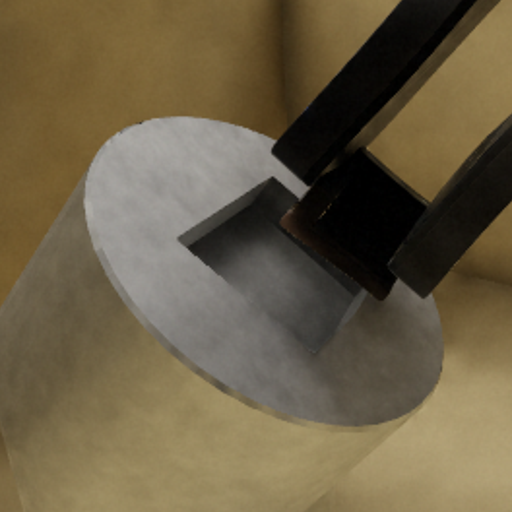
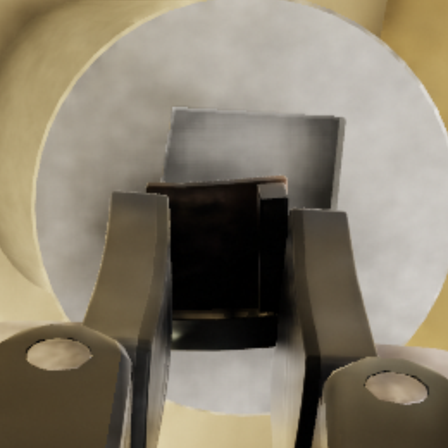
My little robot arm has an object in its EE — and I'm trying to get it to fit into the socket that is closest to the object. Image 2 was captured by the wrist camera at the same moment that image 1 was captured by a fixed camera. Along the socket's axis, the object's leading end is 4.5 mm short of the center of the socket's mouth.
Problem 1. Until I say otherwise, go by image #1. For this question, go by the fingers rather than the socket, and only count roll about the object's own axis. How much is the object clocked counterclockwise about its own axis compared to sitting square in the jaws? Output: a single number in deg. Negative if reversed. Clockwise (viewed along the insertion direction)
5
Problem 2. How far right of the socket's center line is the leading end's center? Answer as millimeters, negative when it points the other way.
3.8
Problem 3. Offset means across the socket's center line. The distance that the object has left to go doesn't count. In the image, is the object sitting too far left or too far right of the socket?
Right
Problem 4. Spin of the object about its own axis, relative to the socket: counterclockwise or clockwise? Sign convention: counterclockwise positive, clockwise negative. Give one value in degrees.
6
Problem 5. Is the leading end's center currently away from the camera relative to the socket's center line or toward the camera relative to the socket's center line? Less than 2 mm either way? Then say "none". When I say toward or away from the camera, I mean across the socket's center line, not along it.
away
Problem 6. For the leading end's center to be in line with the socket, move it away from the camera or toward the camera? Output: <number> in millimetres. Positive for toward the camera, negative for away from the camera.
4.9
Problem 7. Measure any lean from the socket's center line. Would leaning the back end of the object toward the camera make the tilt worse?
No
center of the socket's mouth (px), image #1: (293, 259)
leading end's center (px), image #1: (345, 243)
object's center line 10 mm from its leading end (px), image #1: (389, 191)
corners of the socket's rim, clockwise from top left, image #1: (175, 238), (273, 175), (384, 275), (317, 360)
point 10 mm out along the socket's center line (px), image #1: (334, 212)
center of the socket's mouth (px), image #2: (247, 212)
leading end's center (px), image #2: (216, 256)
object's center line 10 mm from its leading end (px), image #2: (217, 290)
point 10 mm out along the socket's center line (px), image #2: (250, 225)
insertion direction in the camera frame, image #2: [-0.04, -0.19, 0.98]
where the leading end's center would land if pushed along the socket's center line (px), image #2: (215, 249)
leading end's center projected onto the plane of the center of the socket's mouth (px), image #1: (327, 262)
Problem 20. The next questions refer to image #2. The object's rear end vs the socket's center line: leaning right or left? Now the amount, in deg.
0 degrees
